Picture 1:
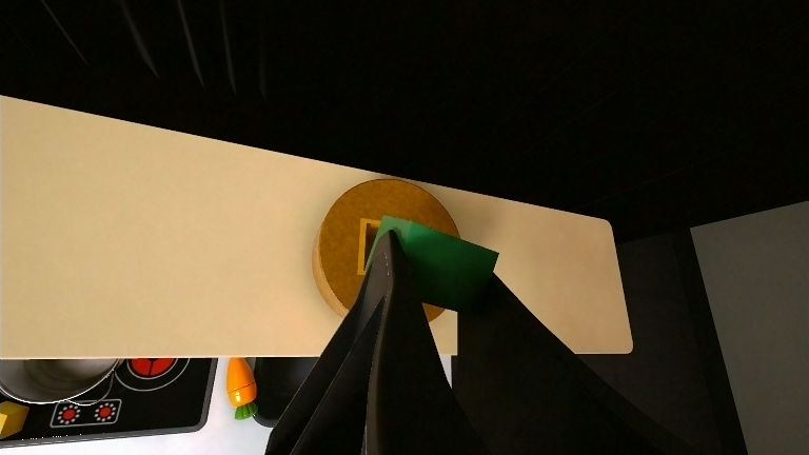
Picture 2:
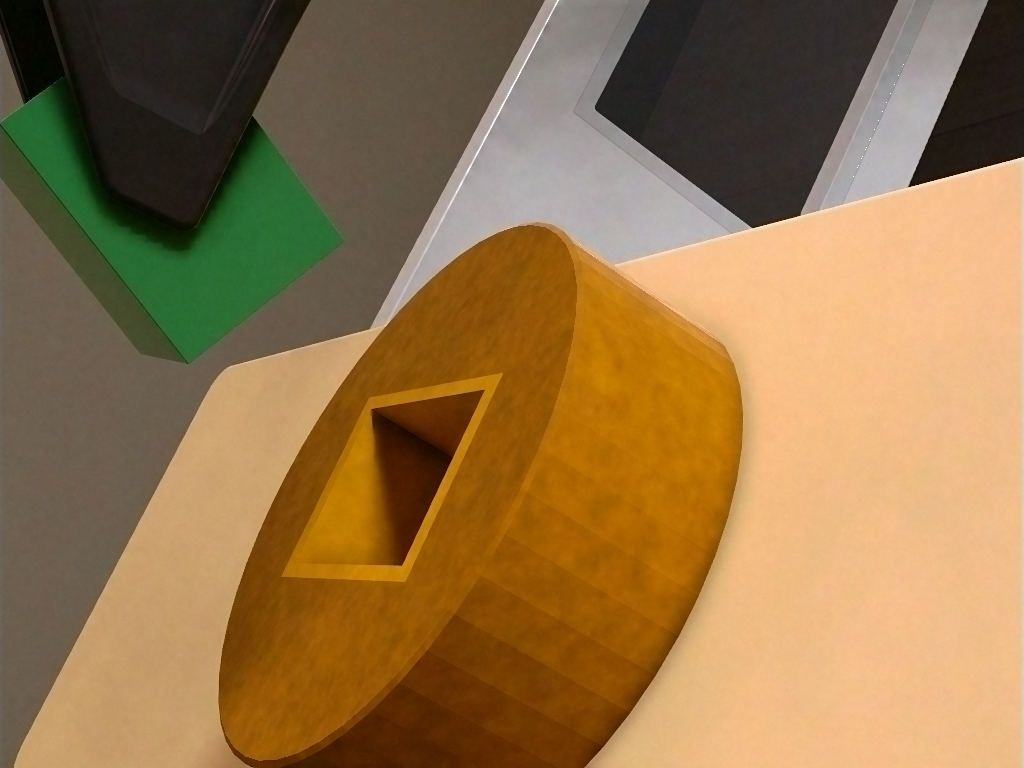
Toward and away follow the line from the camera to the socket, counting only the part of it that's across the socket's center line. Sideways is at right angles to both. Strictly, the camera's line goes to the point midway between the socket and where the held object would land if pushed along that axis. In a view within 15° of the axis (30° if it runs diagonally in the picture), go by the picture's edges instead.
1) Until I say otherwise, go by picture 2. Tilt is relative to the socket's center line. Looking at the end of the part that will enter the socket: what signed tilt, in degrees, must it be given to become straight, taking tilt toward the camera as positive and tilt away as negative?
-5°
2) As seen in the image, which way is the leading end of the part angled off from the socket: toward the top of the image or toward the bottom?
bottom
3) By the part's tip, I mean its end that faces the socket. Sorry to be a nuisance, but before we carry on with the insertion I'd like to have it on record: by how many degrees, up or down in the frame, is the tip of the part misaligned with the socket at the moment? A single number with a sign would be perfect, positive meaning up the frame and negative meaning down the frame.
-21°
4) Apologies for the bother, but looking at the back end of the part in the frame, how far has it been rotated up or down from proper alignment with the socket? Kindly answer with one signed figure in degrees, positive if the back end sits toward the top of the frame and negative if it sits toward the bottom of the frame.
+21°
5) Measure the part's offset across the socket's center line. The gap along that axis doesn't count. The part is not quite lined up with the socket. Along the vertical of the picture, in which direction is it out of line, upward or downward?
Upward
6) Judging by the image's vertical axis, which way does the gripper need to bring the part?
Down
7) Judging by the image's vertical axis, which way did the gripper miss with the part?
Up
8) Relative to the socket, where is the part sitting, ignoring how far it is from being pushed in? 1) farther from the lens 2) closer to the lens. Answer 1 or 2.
2
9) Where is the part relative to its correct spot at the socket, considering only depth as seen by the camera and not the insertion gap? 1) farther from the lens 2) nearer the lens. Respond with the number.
2
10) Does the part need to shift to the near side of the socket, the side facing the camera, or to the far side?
far
